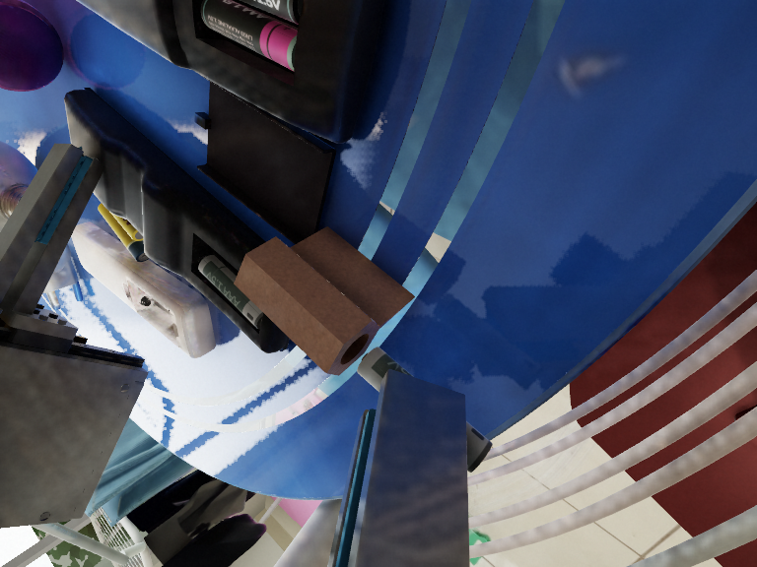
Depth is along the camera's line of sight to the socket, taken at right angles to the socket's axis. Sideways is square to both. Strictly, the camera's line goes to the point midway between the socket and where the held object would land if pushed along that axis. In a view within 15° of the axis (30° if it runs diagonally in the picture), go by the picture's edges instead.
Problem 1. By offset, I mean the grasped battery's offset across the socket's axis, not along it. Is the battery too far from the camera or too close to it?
Too far from the camera, by 7.4 mm.
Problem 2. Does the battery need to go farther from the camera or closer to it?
Closer to the camera, by 7.4 mm.
